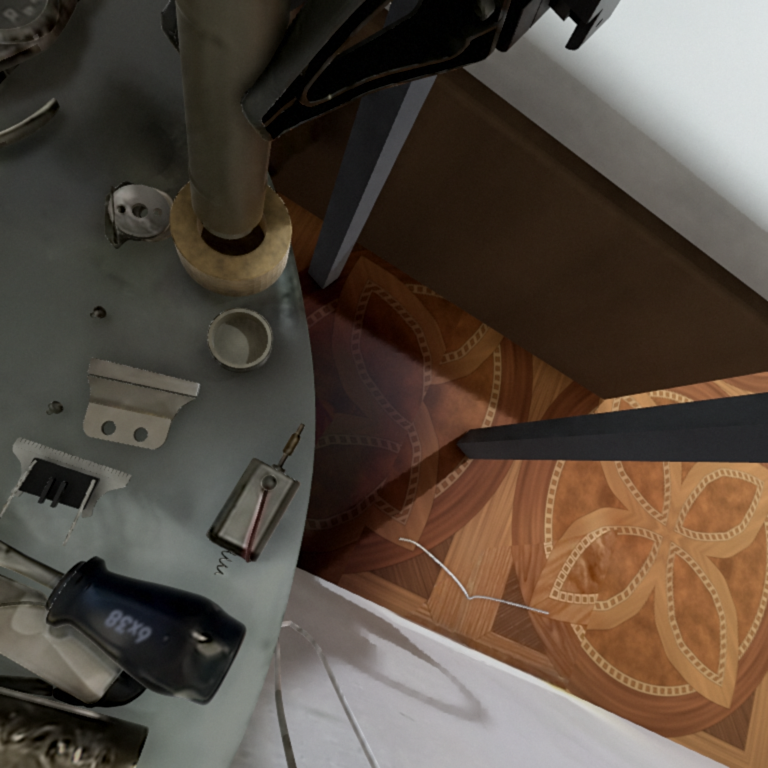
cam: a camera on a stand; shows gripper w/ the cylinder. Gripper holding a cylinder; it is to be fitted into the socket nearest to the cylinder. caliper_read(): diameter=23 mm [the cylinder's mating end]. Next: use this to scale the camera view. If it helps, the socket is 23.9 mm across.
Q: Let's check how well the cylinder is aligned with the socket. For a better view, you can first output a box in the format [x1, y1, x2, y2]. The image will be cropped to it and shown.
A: [70, 0, 380, 310]
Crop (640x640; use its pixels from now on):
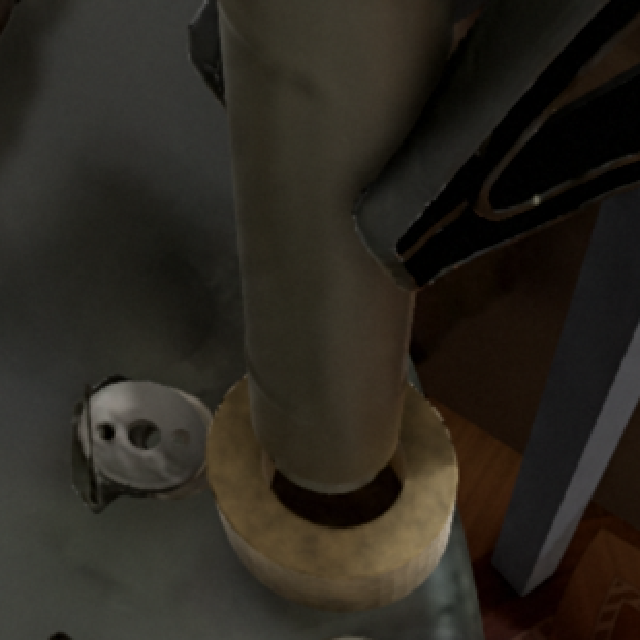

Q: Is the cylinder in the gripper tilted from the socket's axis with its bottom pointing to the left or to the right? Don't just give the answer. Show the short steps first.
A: Bottom at (326, 445)
50 mm back along its center line: (331, 203)
If it were straight, that would be at (305, 247)
The difference has a component of 31.0 px to the right
At about 8.58 px/mm, that's 31.0 / 8.58 = 3.6 mm
Its rear end leans asin(3.6 / 50) = 4° that way, so its bottom points to the left
Answer: Left

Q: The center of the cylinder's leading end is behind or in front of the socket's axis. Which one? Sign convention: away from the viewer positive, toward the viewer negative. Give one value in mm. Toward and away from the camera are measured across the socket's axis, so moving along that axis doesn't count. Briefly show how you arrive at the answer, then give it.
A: Bottom at (326, 445), socket at (335, 462)
Gap along the axis ≈ 2.3 mm
Pushed straight in, it lands at (326, 452)
Its miss has a component of 10.2 px away from the viewer
Scale that way ≈ 5.51 px/mm
Offset = 10.2 / 5.51 = 1.9 mm
Answer: 1.9

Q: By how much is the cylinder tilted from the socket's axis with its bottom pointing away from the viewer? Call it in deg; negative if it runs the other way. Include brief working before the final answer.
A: If it were straight, the cylinder would be seen about 27° from end-on
It's seen about 35° from end-on
Its rear end leans 35 - 27 = 8° away from the viewer, so its bottom points toward the viewer
Answer: -8
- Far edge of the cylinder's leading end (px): (320, 397)
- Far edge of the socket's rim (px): (329, 397)
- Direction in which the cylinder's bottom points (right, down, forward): [-0.31, 0.28, 0.91]
